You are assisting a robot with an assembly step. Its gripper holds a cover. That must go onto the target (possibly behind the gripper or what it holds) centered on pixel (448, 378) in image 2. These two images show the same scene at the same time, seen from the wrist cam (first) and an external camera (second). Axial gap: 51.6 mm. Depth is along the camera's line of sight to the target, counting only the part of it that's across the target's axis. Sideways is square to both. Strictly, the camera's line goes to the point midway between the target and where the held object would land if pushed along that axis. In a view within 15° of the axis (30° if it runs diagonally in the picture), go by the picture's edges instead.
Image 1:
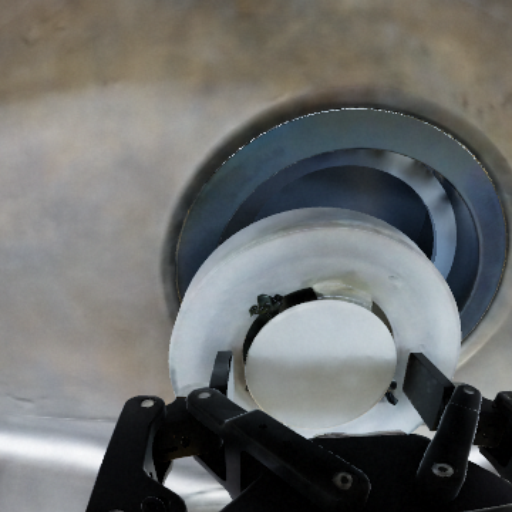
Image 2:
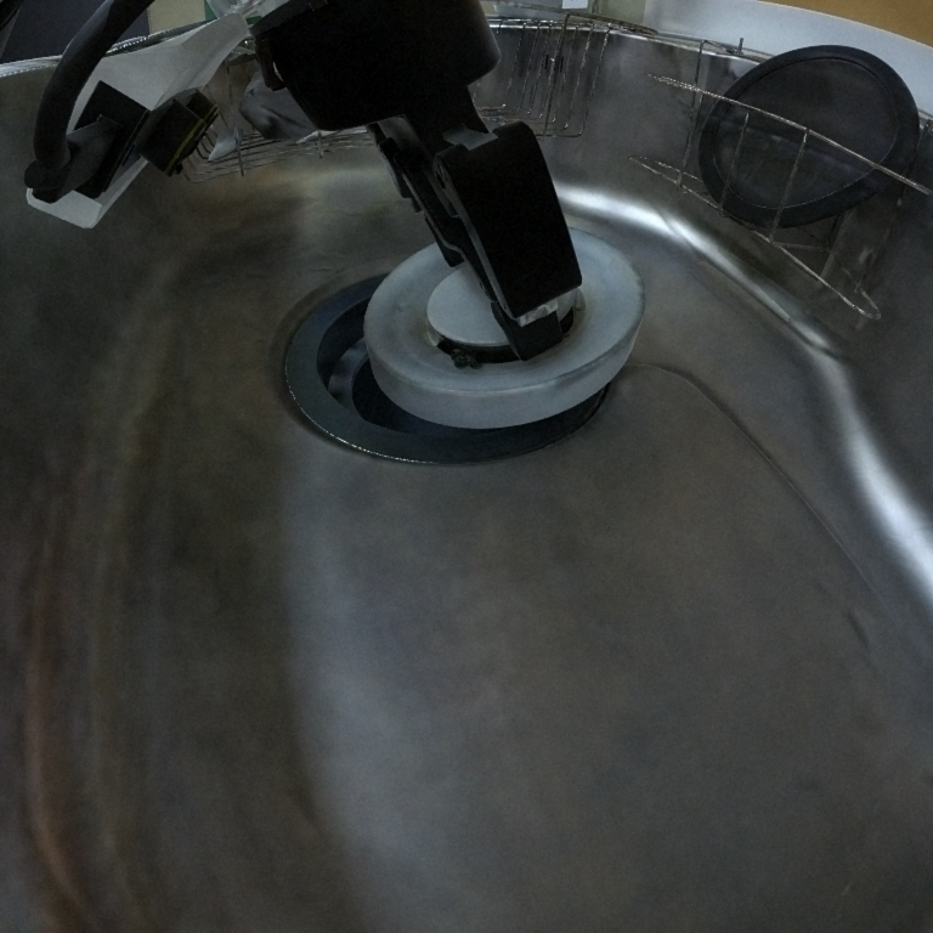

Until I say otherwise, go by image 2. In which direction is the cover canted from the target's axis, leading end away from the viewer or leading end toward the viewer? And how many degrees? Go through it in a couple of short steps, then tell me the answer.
Leading end at [499, 319]
10 mm back along its center line: [496, 304]
If it were straight, that would be at [501, 303]
The difference has a component of 1.1 px toward the viewer
At about 0.98 px/mm, that's 1.1 / 0.98 = 1.1 mm
Its tail end leans asin(1.1 / 10) = 6° that way, so its leading end points away from the viewer
=> 6 deg away

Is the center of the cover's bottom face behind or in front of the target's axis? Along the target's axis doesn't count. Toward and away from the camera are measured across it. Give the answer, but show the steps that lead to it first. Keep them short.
Image 2: leading end at [499, 319], target at [448, 378]
Image 1: leading end at [319, 351], target at [345, 262]
Let g be the gap along the axis, d the offset away from image 2's camera, and s the offset to the right in image 2
s ≈ 27.0 mm
In image 2 it looks 31.9 mm out along the axis: 0.77 g + 0.64 d - 0.04 s = 31.9
In image 1 it looks -27.9 mm across the axis (right is positive): 0.62 d - 0.78 s = -27.9
Solving: g = 52.0 mm, d = -11.0 mm
=> In front

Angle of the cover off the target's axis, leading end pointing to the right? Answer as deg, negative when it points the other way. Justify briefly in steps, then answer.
Leading end at [499, 319]
10 mm back along its center line: [496, 304]
If it were straight, that would be at [501, 303]
The difference has a component of 4.7 px to the left
At about 1.96 px/mm, that's 4.7 / 1.96 = 2.4 mm
Its tail end leans asin(2.4 / 10) = 14° that way, so its leading end points to the right
=> 14
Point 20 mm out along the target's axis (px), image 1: [353, 282]
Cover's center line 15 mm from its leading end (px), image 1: [324, 368]
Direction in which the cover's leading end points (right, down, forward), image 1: [0.03, -0.50, 0.86]
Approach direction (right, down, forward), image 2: [-0.04, 0.64, 0.77]
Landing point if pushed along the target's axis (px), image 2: [492, 392]
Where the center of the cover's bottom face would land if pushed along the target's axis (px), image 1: [307, 289]
